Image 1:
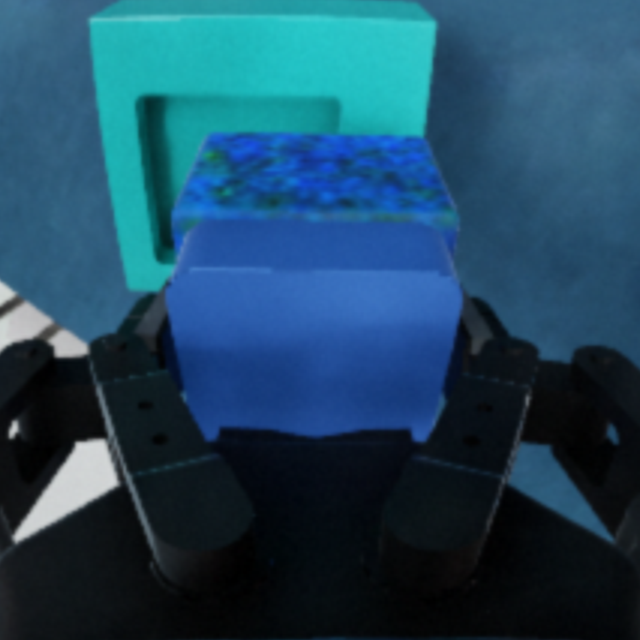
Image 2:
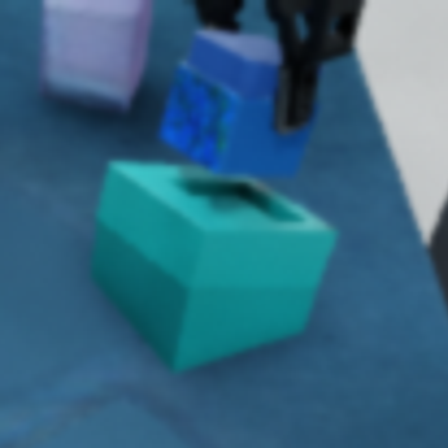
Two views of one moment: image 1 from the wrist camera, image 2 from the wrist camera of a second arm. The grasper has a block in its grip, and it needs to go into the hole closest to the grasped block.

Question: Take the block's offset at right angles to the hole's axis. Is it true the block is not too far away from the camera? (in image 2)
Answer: No
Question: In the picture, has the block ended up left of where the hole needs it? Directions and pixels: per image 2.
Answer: Yes
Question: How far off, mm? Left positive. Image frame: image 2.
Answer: 13.4 mm
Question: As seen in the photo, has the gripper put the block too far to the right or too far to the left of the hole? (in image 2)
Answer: It has put it too far to the left.
